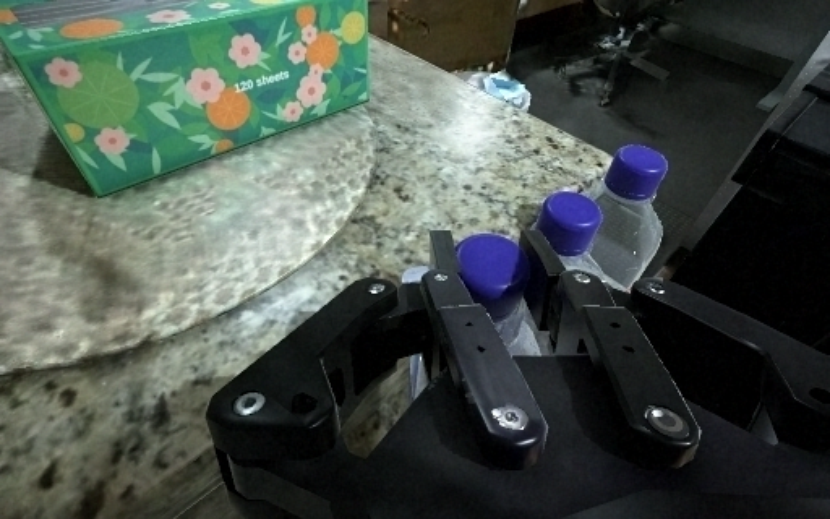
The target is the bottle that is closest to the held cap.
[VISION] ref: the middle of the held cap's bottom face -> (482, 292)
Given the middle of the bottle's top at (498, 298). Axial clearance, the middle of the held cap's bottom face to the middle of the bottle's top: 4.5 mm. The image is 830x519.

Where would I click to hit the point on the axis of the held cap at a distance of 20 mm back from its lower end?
(491, 259)

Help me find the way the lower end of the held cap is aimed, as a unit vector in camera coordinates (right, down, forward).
[-0.05, 0.64, 0.77]

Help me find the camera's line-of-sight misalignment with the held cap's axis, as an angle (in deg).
37°

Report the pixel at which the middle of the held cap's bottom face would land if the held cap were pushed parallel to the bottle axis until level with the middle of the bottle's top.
(480, 299)

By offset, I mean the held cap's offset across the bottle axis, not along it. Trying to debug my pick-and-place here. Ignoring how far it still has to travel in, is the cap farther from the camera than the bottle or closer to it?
Closer

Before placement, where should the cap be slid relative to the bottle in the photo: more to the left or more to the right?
It should be slid more to the right.

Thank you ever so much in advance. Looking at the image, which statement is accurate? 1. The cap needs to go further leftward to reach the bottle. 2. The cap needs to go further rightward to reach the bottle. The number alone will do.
2

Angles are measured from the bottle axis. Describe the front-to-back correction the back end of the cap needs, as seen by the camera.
Leaning away from the camera
